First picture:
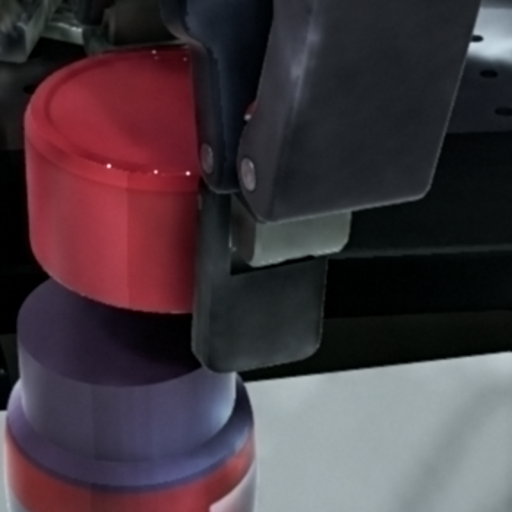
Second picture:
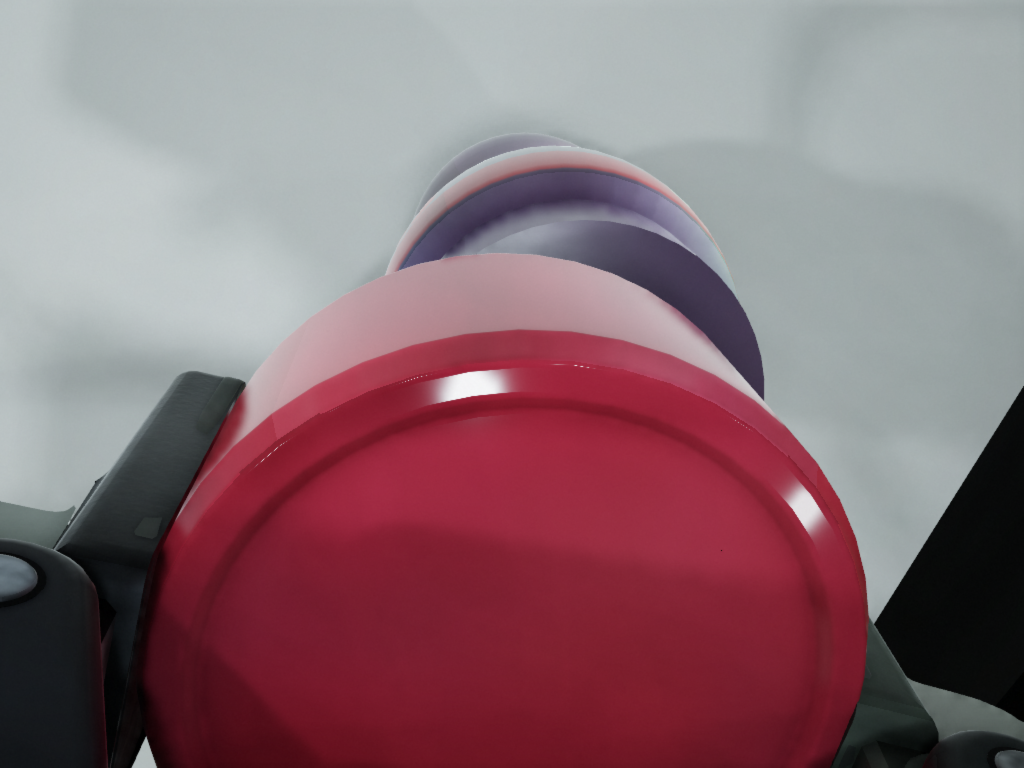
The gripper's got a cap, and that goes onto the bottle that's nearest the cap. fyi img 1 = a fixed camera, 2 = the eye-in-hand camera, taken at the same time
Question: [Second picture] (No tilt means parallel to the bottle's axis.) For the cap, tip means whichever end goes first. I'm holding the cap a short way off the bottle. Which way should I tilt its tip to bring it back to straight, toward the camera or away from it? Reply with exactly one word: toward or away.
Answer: away
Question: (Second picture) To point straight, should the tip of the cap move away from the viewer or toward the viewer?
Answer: away
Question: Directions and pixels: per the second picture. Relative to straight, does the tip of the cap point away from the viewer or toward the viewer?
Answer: toward
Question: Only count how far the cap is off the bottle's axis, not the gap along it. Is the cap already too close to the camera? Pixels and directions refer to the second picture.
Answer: No
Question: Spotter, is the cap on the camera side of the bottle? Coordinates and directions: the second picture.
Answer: No
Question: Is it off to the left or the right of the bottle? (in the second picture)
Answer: left
